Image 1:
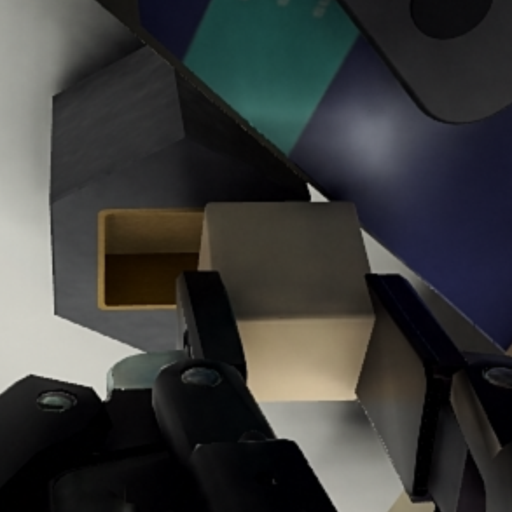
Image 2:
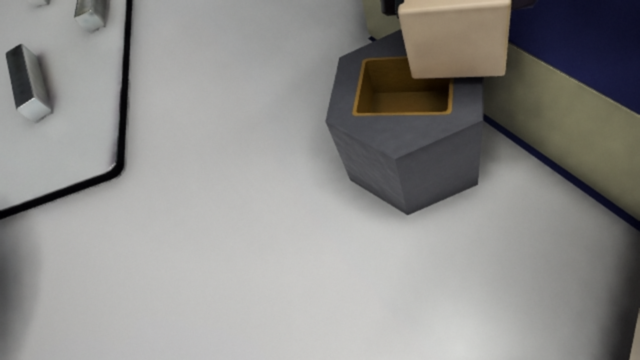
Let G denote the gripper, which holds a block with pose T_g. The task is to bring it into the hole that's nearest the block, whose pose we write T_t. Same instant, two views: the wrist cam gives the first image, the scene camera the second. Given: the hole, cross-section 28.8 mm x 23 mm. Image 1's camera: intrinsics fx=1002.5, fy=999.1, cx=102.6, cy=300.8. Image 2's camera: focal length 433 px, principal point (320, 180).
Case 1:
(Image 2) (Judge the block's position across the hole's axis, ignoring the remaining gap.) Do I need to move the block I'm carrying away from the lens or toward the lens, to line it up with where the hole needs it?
I need to move it toward the lens.
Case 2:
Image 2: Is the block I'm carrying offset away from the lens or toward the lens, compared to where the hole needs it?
It's offset away from the lens.
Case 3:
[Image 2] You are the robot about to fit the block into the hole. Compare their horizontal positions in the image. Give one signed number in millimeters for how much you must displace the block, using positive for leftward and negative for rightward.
+18 mm
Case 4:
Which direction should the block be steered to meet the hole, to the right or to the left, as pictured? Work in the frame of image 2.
It should be steered to the left.
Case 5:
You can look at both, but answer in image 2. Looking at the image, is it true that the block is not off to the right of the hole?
No
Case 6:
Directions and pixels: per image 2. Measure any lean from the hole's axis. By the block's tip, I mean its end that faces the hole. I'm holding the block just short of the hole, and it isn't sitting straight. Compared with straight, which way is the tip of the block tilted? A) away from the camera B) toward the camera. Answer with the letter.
A
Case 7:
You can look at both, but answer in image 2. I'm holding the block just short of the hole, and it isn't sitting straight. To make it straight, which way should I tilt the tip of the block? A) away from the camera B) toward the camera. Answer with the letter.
B
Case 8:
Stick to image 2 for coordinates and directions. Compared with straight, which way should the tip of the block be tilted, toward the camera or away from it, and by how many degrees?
Toward the camera, 5.6°
